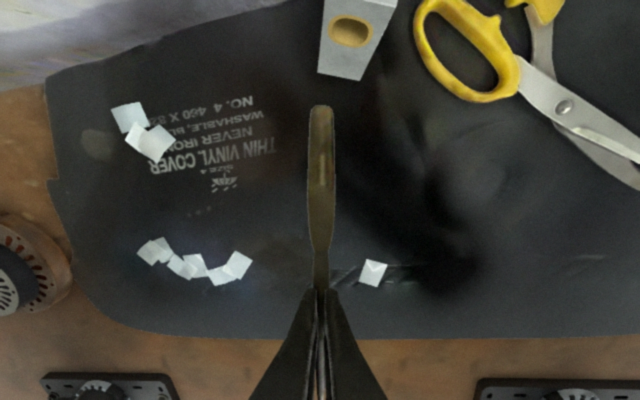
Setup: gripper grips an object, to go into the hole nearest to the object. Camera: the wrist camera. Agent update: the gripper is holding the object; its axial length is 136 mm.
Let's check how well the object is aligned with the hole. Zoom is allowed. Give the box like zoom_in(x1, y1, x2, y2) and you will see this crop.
zoom_in(270, 0, 550, 280)
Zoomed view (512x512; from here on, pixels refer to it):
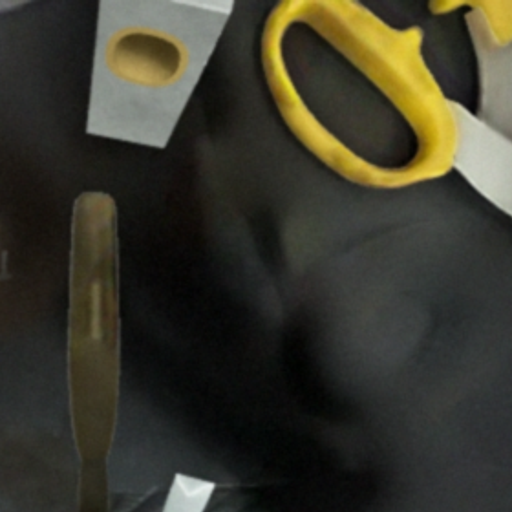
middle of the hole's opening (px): (146, 59)
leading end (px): (94, 199)
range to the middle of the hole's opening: 12.3 cm
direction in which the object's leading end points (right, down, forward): [0.01, -0.99, 0.15]
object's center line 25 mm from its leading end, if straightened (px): (81, 286)
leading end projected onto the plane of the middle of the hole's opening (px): (111, 91)
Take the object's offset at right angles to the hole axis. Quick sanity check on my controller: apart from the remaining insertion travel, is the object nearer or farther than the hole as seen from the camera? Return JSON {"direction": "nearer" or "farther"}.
{"direction": "farther"}
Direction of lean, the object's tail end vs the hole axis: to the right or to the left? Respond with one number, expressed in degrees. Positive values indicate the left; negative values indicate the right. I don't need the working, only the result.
-8
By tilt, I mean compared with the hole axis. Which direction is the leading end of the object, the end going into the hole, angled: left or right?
left
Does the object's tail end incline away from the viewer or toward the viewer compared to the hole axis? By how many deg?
toward, 11°
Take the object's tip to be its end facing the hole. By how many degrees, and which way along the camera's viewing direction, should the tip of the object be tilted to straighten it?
11° toward the camera
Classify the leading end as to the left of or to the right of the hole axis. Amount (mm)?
left, 8 mm
